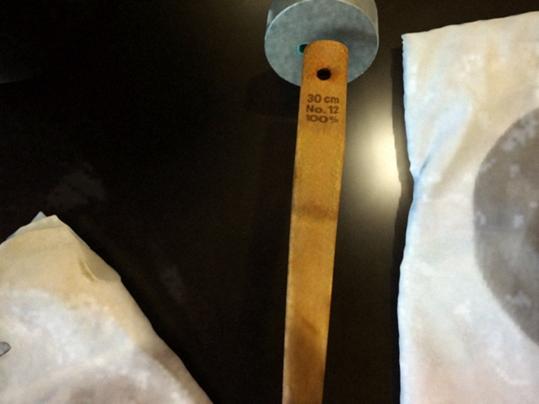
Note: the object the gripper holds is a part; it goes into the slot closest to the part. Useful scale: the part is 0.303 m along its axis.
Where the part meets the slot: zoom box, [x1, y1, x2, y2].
[220, 0, 460, 240]
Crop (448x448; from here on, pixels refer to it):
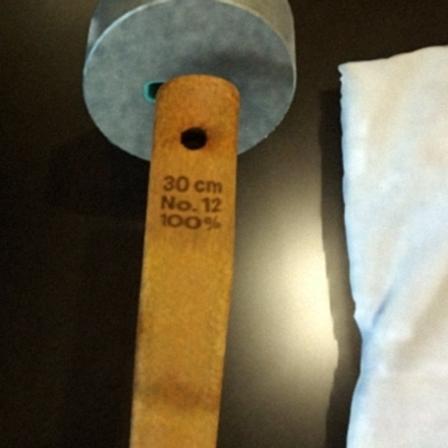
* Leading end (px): [198, 83]
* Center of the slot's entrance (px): [186, 93]
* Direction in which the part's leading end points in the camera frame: [0.10, -0.95, 0.30]
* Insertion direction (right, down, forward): [0.09, -0.90, 0.42]
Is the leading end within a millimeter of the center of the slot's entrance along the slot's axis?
No
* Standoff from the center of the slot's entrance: 9 mm
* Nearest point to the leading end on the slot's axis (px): [185, 115]
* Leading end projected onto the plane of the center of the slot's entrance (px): [199, 60]
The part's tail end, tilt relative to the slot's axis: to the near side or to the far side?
Far side
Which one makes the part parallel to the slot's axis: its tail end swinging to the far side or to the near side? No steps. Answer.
Near side
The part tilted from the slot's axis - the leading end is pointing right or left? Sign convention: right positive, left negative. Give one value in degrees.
1
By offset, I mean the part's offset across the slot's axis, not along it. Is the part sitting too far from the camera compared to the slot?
No
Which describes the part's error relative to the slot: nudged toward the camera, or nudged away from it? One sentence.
It's nudged toward the camera.
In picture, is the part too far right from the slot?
Yes
